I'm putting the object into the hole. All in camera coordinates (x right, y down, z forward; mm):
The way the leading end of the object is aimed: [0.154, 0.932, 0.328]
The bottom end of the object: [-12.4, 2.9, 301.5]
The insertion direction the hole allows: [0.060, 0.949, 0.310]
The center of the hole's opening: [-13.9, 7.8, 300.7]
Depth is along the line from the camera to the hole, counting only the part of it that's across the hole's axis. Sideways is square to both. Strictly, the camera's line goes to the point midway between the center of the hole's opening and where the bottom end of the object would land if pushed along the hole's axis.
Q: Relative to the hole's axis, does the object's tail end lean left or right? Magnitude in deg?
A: Left, 6°
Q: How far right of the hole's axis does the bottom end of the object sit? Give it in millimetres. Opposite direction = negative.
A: 1.9
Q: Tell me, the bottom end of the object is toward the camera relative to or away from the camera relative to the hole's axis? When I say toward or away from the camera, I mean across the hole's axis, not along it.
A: Away
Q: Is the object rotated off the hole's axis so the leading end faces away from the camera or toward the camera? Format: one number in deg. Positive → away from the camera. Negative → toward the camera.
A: 1
